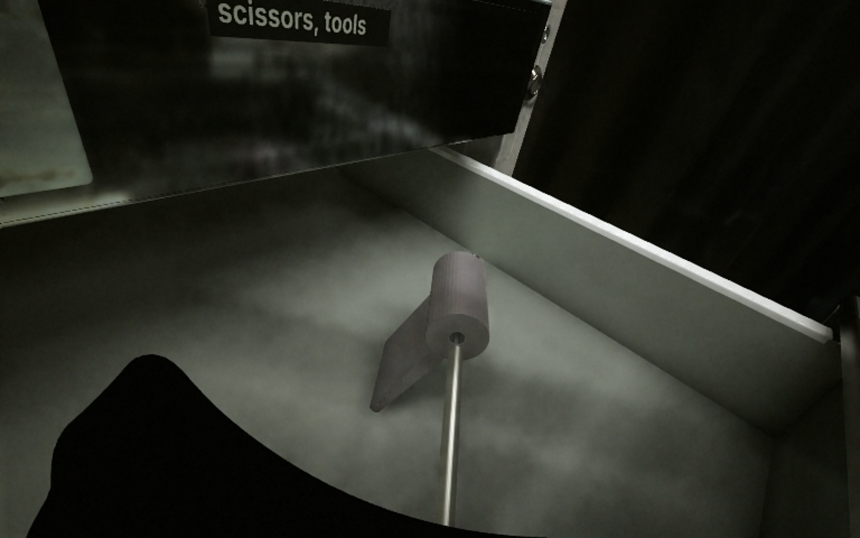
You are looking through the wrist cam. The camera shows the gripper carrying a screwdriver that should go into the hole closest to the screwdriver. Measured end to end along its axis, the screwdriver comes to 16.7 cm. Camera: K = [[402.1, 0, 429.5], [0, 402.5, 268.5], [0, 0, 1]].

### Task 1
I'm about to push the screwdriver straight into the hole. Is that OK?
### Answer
No. Move the screwdriver 2.0 mm further from the camera. Then slide it straight in.
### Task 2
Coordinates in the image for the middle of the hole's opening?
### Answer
(457, 338)
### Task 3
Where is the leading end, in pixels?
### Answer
(456, 348)
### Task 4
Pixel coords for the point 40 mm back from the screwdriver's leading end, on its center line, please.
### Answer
(449, 466)
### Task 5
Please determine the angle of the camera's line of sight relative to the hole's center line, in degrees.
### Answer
43.5 degrees
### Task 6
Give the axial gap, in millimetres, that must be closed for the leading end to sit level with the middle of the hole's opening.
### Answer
7.0 mm
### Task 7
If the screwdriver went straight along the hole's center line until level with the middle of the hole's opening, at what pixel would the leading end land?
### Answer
(456, 333)
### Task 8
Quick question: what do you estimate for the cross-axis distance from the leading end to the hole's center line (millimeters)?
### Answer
2.0 mm
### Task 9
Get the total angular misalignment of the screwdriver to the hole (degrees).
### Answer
1.3 degrees
